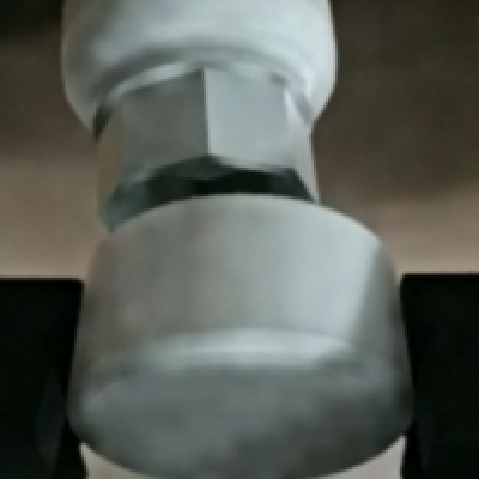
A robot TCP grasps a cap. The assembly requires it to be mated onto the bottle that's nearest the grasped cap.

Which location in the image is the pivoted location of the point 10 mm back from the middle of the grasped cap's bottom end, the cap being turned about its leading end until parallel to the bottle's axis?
(250, 390)
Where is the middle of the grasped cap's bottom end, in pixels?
(242, 287)
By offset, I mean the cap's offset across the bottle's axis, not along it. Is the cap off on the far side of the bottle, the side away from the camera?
No
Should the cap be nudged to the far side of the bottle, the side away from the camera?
Yes
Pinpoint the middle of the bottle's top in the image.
(210, 213)
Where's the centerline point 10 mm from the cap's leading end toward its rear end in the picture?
(242, 384)
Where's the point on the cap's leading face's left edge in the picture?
(88, 290)
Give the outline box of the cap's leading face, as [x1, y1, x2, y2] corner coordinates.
[85, 191, 396, 358]
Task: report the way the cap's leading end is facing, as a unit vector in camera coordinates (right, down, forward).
[-0.02, -0.77, 0.64]
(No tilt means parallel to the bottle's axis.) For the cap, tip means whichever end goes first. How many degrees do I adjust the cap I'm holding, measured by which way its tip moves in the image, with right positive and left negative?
-4.1°
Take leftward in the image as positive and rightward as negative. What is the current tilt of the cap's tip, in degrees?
-4.1°
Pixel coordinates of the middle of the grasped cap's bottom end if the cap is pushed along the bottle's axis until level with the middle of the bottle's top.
(233, 182)
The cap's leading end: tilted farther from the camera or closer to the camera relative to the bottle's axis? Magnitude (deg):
Farther, 9.4 degrees
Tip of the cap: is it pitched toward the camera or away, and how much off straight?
Away, 9.4°
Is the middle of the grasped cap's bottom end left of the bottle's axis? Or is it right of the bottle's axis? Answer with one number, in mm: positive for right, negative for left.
2.7
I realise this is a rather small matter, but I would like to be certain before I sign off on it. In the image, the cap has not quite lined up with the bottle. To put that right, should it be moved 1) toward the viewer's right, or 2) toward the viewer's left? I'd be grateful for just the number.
2
